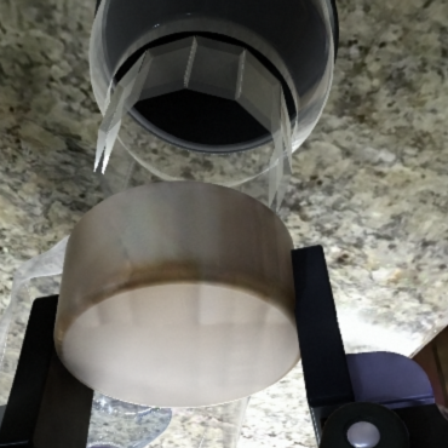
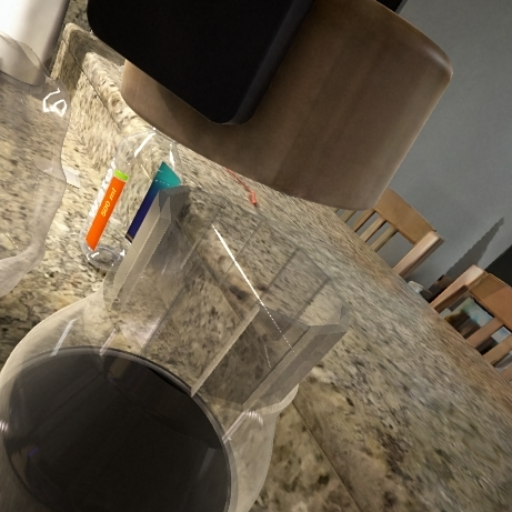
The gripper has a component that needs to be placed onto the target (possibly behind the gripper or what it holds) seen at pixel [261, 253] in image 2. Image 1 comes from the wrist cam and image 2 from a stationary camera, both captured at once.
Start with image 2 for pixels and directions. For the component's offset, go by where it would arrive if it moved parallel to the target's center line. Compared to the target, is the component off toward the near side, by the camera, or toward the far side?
Toward the far side, 7.0 mm.
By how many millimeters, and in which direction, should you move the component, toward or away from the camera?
7.0 mm toward the camera
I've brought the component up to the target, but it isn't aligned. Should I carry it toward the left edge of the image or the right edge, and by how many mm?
The right edge, 12.0 mm
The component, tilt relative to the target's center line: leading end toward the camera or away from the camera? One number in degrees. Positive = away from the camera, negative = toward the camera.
3
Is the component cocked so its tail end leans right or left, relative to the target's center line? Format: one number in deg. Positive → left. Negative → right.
10
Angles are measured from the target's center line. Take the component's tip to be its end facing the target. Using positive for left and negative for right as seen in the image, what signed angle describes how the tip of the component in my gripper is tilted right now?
-10°
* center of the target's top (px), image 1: [191, 174]
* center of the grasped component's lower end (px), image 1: [180, 263]
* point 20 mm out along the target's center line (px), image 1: [180, 232]
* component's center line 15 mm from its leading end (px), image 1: [181, 320]
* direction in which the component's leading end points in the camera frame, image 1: [-0.02, -0.80, 0.60]
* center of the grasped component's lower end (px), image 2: [254, 146]
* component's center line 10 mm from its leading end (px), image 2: [277, 89]
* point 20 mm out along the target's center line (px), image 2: [327, 159]
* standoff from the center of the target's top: 14.0 mm
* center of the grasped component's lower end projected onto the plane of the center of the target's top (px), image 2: [216, 208]
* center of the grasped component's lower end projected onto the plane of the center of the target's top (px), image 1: [187, 223]
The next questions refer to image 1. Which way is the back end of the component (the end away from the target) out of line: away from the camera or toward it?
Away from the camera
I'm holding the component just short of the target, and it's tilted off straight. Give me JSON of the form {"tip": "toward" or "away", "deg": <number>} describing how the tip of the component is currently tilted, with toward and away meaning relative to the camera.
{"tip": "toward", "deg": 7}
